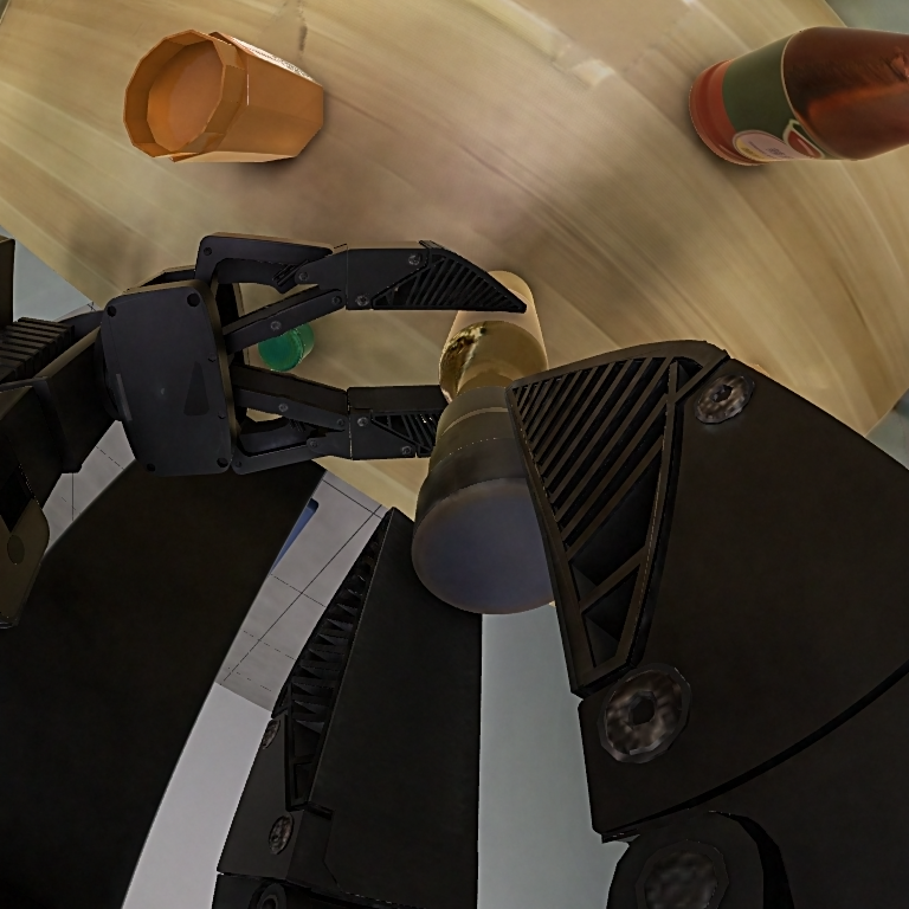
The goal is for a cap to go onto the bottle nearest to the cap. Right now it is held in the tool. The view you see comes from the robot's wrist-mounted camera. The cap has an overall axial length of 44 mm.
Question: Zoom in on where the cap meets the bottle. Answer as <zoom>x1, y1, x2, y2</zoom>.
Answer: <zoom>320, 230, 770, 680</zoom>
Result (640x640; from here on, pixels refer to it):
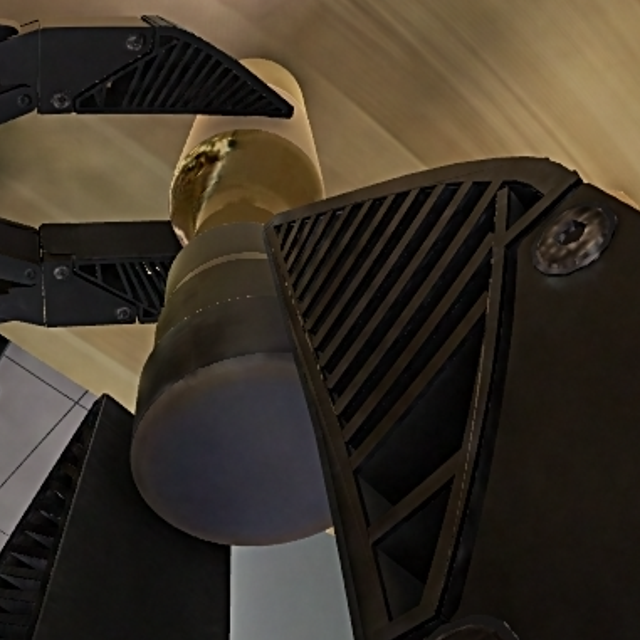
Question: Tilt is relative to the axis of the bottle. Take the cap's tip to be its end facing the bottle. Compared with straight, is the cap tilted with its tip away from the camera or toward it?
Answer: It's tilted with its tip away from the camera.
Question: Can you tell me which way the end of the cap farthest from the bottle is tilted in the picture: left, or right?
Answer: Right
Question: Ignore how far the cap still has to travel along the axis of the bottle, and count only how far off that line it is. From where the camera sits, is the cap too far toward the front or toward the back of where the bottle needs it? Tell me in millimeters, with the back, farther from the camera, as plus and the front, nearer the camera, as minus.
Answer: -12 mm
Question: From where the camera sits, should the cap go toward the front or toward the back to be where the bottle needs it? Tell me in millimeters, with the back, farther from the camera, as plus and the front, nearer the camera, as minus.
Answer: +12 mm
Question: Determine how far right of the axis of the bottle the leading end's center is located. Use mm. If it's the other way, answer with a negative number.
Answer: 0
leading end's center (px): (241, 289)
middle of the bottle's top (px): (243, 252)
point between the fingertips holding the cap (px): (245, 373)
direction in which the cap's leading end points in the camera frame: [-0.01, -0.51, 0.86]
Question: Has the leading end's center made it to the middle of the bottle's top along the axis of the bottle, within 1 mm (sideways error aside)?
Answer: no
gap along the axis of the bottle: 39 mm
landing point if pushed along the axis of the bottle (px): (248, 206)
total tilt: 7.1°
